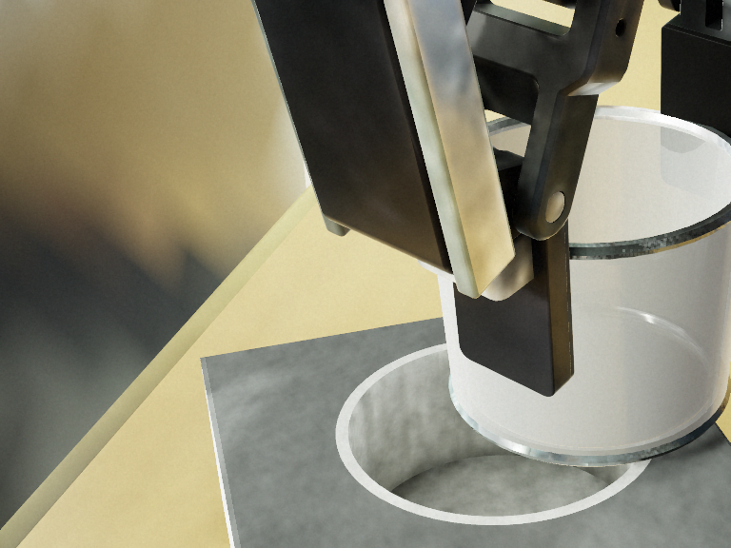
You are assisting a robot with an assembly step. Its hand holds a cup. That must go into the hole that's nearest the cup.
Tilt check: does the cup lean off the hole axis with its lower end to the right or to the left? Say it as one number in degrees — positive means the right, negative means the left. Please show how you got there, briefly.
Lower end at [587, 390]
50 mm back along its center line: [586, 175]
If it were straight, that would be at [586, 174]
The difference has a component of 0.1 px to the right
At about 5.25 px/mm, that's 0.1 / 5.25 = 0.0 mm
Its top leans asin(0.0 / 50) = 0° that way
Answer: 0
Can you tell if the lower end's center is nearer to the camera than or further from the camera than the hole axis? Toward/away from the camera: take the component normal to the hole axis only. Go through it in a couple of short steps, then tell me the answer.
Lower end at [587, 390], hole at [496, 422]
Gap along the axis ≈ 0.9 mm
Pushed straight in, it lands at [587, 394]
Its miss has a component of 27.1 px further from the camera
Scale that way ≈ 2.74 px/mm
Offset = 27.1 / 2.74 = 9.9 mm
Answer: Further
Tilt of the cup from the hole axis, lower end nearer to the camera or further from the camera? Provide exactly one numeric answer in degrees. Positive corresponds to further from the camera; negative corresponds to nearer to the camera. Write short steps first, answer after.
Lower end at [587, 390]
50 mm back along its center line: [586, 175]
If it were straight, that would be at [586, 174]
The difference has a component of 1.2 px nearer to the camera
At about 2.24 px/mm, that's 1.2 / 2.24 = 0.5 mm
Its top leans asin(0.5 / 50) = 1° that way, so its lower end points further from the camera
Answer: 1
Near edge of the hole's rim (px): [493, 516]
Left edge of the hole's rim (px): [348, 424]
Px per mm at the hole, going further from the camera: 2.8
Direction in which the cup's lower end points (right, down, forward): [0.08, 0.87, 0.49]
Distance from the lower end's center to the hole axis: 21.4 mm
